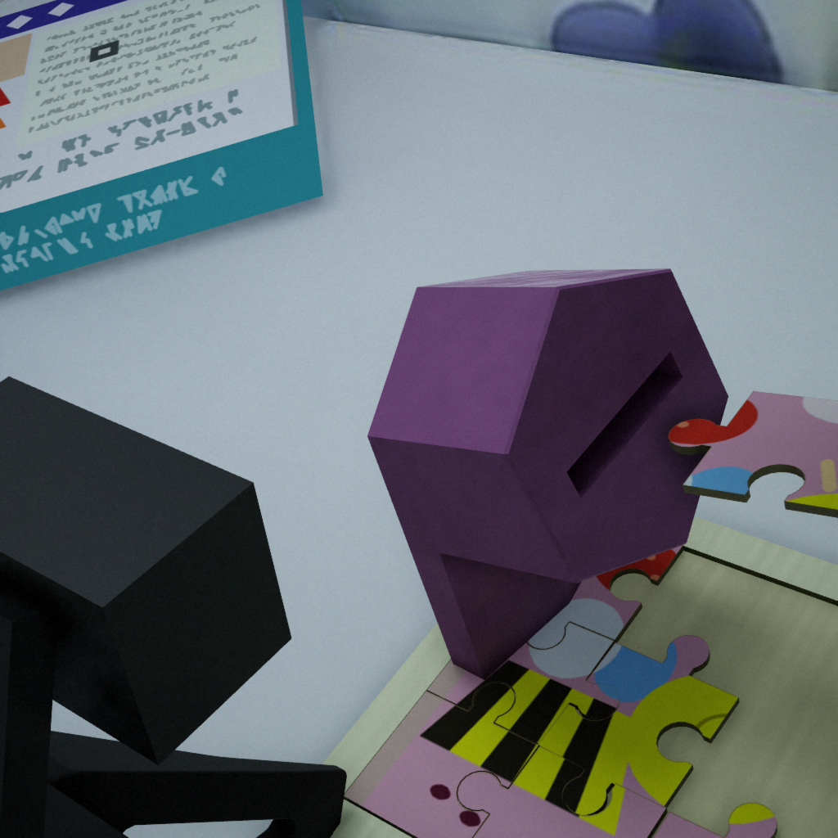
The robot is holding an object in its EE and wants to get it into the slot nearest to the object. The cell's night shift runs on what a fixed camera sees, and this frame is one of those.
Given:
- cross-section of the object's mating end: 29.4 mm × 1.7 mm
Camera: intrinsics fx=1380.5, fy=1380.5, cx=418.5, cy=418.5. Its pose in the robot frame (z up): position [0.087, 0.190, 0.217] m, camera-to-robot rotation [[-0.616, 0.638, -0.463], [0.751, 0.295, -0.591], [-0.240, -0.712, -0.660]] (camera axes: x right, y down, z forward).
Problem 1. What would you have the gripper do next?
Swing the object's rear end 13 deg toward the camera, pivoting on its leading end. Turn it 7 deg counterclockwise, as seen from its rear end. Move the object 9 mm toward the camera. Then guide it straight in.
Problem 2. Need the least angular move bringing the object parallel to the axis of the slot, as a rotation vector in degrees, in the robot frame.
[10, 3, -8]
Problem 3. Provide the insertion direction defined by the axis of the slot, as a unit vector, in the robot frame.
[0.00, -0.96, -0.29]
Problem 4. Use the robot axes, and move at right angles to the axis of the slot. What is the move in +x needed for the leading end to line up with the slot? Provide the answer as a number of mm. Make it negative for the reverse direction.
6
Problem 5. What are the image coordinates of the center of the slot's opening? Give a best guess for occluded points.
x=626, y=422
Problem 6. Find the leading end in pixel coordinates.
x=671, y=433
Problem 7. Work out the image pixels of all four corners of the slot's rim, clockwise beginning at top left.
x=670, y=351, x=682, y=377, x=580, y=498, x=566, y=472
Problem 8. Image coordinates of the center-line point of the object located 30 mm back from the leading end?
x=832, y=454
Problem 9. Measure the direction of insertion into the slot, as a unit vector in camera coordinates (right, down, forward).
[-0.65, -0.07, 0.76]
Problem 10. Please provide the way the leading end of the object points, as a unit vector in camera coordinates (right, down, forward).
[-0.80, -0.11, 0.59]
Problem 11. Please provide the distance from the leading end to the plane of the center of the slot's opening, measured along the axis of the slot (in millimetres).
3 mm
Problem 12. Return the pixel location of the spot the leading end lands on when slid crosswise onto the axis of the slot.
x=639, y=424
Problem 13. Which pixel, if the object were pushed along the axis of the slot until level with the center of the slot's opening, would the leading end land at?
x=658, y=432
